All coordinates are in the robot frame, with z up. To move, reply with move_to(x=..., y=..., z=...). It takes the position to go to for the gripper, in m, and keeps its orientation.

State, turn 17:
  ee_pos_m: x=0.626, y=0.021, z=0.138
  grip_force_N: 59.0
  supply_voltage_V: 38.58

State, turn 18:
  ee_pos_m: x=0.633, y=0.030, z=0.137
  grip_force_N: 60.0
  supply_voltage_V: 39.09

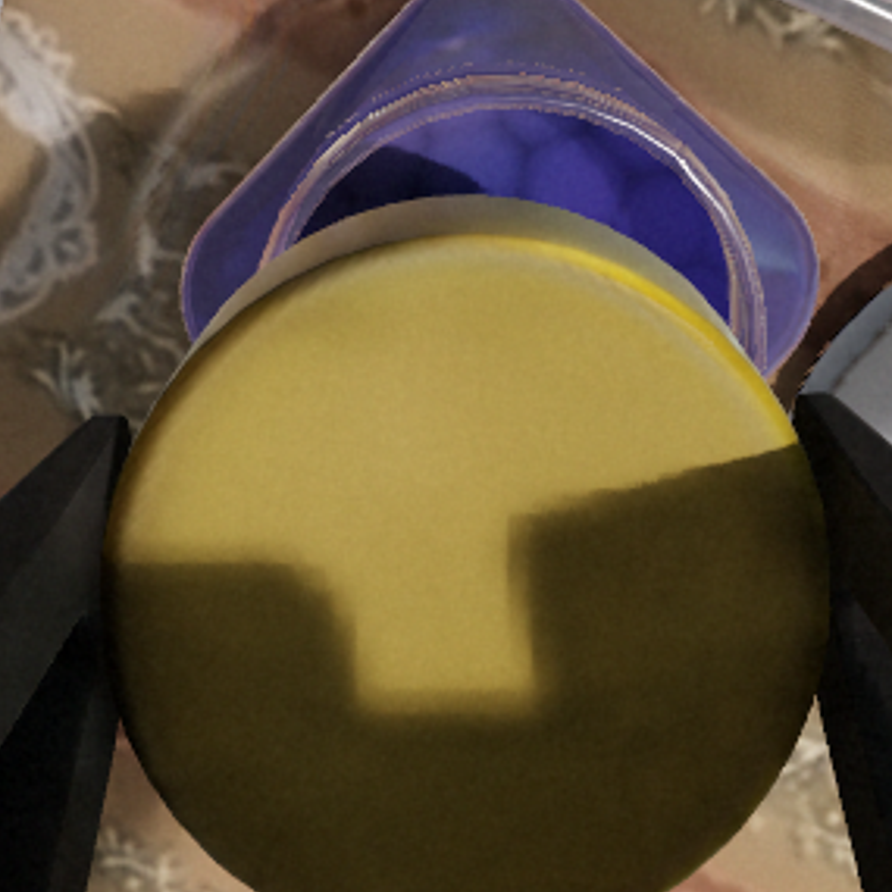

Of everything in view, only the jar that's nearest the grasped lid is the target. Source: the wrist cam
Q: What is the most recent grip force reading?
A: 60.0 N
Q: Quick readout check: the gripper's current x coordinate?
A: 0.633
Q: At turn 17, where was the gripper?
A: x=0.626, y=0.021, z=0.138
